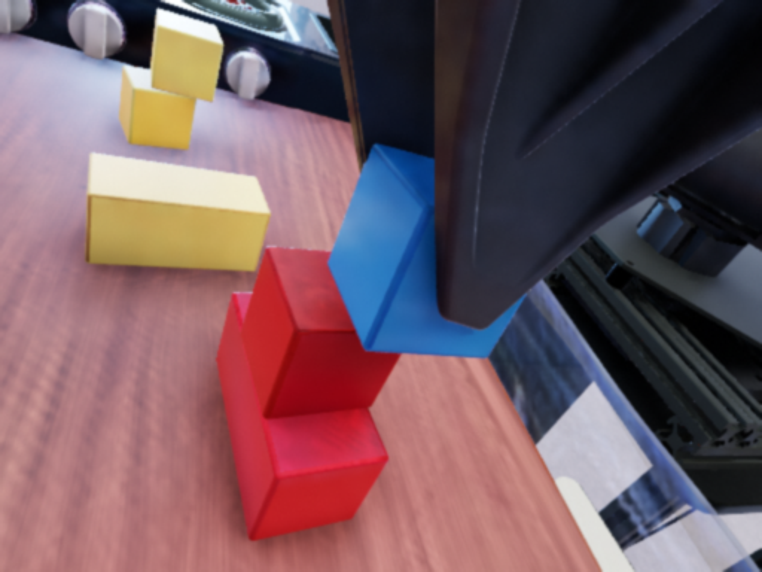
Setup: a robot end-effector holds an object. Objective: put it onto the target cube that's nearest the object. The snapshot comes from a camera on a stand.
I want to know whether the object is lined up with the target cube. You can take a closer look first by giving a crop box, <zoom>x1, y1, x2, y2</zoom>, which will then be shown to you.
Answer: <zoom>190, 172, 590, 572</zoom>
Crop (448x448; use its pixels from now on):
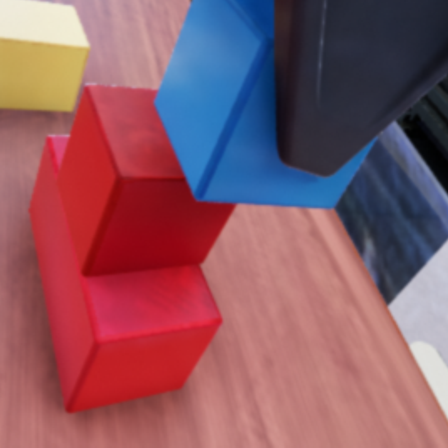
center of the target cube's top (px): [168, 129]
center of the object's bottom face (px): [238, 155]
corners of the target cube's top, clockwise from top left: [83, 81], [206, 91], [257, 178], [117, 180]
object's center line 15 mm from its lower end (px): [270, 89]
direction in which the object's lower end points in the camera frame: [-0.35, 0.81, 0.47]
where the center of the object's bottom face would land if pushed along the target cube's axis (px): [226, 179]

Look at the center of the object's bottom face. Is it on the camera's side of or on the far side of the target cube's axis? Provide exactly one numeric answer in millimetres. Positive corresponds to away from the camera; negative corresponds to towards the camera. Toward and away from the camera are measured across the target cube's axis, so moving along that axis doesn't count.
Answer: -8

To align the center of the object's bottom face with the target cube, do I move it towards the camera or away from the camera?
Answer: away

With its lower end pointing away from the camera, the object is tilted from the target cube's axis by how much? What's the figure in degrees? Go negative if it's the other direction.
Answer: -5

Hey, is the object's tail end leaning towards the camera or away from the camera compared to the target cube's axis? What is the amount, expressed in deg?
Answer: away, 5°

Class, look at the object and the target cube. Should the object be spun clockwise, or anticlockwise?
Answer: anticlockwise

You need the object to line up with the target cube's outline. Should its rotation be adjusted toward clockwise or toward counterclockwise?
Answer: It should be adjusted toward counterclockwise.

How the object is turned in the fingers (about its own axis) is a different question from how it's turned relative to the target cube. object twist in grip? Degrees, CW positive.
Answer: +6°

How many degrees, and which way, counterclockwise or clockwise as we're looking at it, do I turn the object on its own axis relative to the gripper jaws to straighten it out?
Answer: 6 degrees counterclockwise
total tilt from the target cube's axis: 5°
